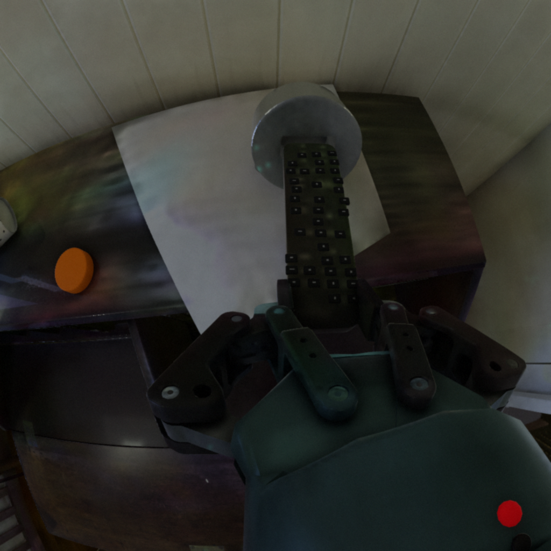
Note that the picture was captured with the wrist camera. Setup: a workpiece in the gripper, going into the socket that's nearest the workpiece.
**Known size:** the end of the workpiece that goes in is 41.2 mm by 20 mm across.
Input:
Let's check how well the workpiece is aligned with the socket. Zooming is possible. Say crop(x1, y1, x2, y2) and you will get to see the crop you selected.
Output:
crop(180, 60, 460, 340)
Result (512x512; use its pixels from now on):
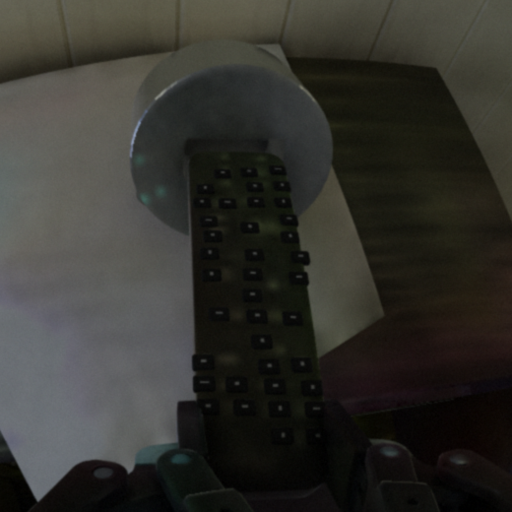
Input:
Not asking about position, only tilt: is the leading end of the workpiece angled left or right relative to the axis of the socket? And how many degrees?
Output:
Right, 8°
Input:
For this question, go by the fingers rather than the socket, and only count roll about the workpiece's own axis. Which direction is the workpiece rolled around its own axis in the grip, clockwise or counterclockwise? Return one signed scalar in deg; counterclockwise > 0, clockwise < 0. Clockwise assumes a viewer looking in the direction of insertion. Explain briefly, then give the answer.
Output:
Across its leading end, its midline runs from [194, 164] to [272, 166]
Square in the fingers, that would run from [194, 164] to [272, 167]
So it's rolled about 1° counterclockwise
Answer: 1
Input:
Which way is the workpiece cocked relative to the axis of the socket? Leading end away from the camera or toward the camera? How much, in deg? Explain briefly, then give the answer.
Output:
Leading end at [234, 165]
50 mm back along its center line: [243, 253]
If it were straight, that would be at [253, 227]
The difference has a component of 24.9 px away from the camera
At about 2.12 px/mm, that's 24.9 / 2.12 = 11.7 mm
Its back end leans asin(11.7 / 50) = 14° that way, so its leading end points toward the camera
Answer: Toward, 14°
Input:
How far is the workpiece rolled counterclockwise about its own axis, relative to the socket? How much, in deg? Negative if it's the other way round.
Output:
1
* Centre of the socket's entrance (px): [233, 161]
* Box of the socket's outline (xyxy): [183, 137, 285, 184]
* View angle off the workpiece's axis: 43°
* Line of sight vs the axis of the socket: 28°
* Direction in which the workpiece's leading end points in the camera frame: [-0.01, -0.92, 0.38]
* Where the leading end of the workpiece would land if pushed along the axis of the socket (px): [232, 161]
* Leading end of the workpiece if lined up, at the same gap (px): [235, 164]
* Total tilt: 16°
